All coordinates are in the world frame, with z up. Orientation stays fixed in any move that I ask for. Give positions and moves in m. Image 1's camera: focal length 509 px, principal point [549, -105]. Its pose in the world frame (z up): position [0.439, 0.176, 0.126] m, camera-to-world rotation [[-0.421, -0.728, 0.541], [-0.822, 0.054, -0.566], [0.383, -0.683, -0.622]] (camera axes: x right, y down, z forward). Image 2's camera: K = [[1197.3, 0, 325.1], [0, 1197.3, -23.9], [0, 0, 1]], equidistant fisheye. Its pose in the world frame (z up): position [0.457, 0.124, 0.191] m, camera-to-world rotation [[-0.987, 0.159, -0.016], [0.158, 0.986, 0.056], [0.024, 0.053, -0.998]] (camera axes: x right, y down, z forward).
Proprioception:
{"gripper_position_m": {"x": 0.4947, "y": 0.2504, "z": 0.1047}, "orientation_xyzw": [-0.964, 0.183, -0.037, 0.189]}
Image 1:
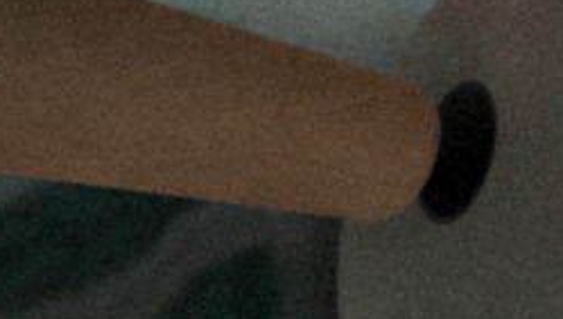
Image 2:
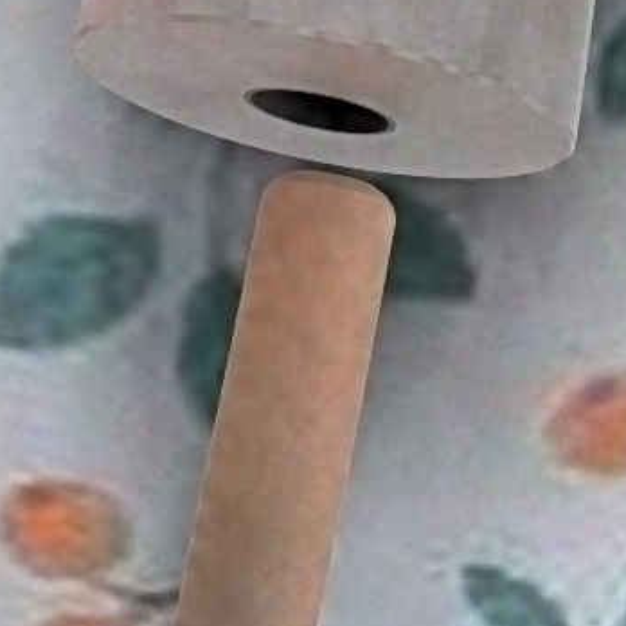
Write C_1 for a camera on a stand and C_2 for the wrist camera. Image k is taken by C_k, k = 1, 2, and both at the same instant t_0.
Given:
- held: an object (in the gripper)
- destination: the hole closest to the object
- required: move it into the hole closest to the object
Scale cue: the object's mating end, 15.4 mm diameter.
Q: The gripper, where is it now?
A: {"x": 0.4947, "y": 0.2504, "z": 0.1047}
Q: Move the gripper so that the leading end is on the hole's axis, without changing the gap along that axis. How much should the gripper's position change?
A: {"x": 0.0032, "y": -0.0001, "z": -0.0027}
